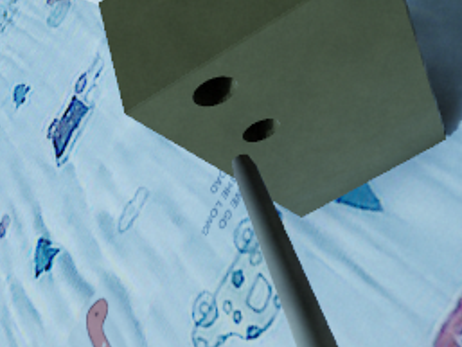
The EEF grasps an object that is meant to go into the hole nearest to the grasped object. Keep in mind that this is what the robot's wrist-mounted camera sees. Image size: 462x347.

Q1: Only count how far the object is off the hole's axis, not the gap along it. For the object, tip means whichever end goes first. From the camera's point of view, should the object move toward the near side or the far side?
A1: Toward the near side.
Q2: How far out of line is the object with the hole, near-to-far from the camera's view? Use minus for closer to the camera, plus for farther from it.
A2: +0.8 mm
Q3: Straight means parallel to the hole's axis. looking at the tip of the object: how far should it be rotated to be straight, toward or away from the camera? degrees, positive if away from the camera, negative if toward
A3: -3°
